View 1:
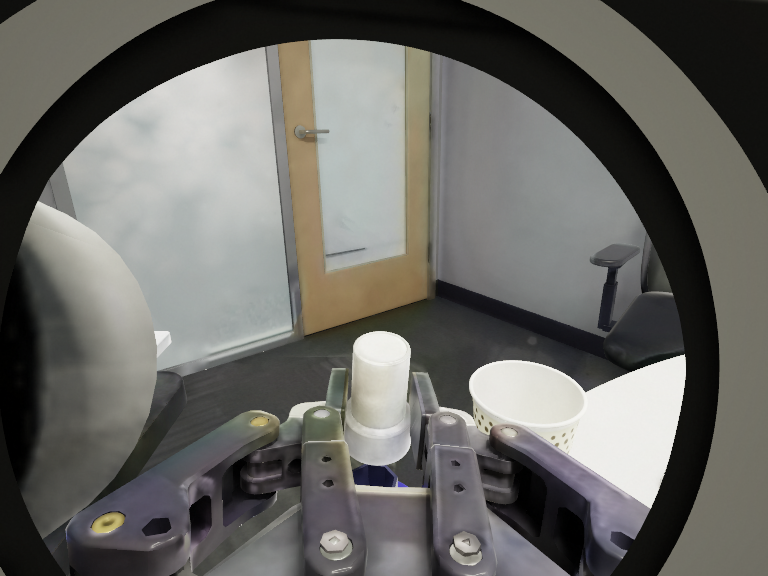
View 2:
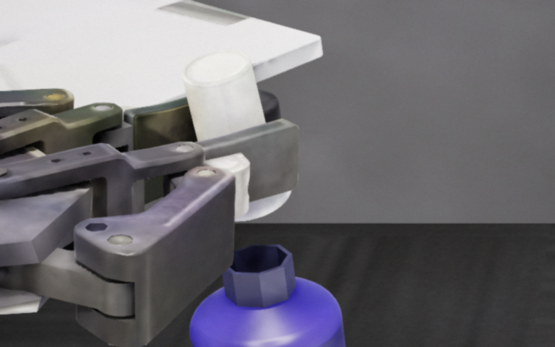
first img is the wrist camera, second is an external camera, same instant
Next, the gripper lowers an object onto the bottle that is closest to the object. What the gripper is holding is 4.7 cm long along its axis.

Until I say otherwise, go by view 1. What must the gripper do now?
Swing the object's back end 4 degrees left and 9 degrees to the far side, pivoting on its leading end. Move the object 0.26 cm left and 0.21 cm to the far side. Then guide it straight on.
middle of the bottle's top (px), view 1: (371, 480)
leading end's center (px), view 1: (376, 438)
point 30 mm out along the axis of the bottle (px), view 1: (369, 423)
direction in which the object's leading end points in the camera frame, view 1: [-0.06, 0.88, 0.47]
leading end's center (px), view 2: (247, 195)
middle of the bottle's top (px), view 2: (256, 259)
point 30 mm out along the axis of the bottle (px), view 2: (244, 174)
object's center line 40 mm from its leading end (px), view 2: (221, 86)
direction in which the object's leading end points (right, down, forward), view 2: [0.19, 0.83, 0.52]
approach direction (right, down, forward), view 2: [0.12, 0.91, 0.39]
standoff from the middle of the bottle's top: 2.40 cm
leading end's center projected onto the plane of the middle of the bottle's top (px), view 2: (256, 263)
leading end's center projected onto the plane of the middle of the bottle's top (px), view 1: (377, 484)
